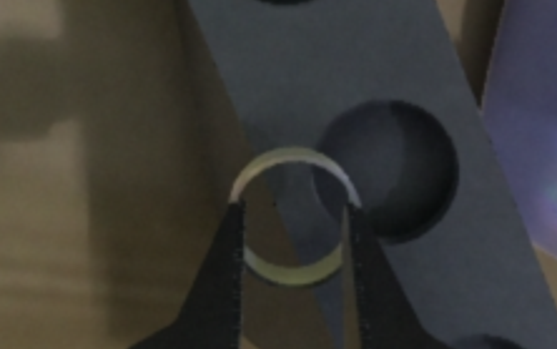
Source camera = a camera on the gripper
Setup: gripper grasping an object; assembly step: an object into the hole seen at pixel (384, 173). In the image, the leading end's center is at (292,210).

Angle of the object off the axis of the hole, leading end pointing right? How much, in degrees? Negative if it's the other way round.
-5
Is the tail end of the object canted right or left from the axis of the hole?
right
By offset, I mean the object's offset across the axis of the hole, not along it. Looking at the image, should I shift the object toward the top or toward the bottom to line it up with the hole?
Shift it toward the top of the image.
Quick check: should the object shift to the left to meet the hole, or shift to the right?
It should shift to the right.
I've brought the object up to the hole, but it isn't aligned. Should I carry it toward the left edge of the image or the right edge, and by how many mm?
The right edge, 14 mm
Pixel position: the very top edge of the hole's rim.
(385,98)
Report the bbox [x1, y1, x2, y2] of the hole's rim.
[310, 99, 459, 245]
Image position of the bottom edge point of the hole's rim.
(383,245)
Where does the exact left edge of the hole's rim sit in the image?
(310,172)
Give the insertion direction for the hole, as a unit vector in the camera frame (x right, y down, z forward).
[0.04, -0.15, 0.99]
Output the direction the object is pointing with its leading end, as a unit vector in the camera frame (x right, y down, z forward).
[-0.04, -0.14, 0.99]
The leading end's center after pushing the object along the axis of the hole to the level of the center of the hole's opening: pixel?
(295,200)
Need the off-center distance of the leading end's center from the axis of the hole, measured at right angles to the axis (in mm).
15
